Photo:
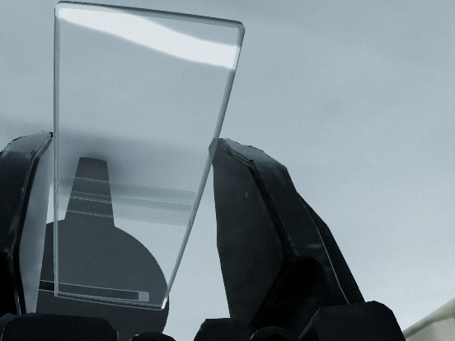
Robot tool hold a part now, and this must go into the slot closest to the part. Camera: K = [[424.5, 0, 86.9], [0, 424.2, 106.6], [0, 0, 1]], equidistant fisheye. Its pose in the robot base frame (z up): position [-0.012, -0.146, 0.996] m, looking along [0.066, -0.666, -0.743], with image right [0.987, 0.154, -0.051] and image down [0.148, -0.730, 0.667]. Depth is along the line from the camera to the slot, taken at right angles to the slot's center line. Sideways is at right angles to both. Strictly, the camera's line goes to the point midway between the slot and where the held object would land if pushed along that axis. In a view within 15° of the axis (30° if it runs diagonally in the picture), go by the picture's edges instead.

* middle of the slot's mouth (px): (85, 290)
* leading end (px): (109, 302)
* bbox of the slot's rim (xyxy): [30, 279, 138, 300]
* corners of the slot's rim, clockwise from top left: (31, 279), (138, 291), (138, 300), (30, 287)
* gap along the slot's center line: 5.1 mm
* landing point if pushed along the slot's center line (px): (106, 307)
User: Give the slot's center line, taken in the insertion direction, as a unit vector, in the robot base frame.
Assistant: [-0.02, -1.00, 0.00]
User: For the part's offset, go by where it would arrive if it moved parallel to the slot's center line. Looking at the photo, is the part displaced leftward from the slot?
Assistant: No
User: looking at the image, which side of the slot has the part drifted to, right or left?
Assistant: right
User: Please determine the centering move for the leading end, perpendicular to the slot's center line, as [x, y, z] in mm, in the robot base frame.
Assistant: [-8.1, 0.2, -6.0]
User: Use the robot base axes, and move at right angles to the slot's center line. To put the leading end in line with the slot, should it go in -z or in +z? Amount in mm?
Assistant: 6.0 mm -z
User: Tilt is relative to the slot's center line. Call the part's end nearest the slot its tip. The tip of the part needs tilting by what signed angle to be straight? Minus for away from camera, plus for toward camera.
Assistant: -5°
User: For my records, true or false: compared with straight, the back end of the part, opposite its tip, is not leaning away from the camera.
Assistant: False
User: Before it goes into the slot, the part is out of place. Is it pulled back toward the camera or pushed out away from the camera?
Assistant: Pulled back
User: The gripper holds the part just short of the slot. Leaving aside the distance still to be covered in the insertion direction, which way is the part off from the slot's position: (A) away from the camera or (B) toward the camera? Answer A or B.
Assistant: B
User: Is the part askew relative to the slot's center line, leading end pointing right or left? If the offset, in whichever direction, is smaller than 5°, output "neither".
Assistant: right
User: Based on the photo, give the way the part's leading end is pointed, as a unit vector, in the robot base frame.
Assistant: [0.11, -0.98, 0.16]
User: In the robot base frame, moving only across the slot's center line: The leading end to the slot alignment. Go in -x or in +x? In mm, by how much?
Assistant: 8.1 mm -x
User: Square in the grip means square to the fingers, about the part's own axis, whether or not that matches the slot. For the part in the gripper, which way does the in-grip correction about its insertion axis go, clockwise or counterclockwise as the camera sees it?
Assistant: counterclockwise
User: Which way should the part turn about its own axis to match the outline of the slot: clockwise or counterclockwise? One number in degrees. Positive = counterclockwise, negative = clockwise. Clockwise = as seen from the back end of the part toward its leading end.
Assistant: +7
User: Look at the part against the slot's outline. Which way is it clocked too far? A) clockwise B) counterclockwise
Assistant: A
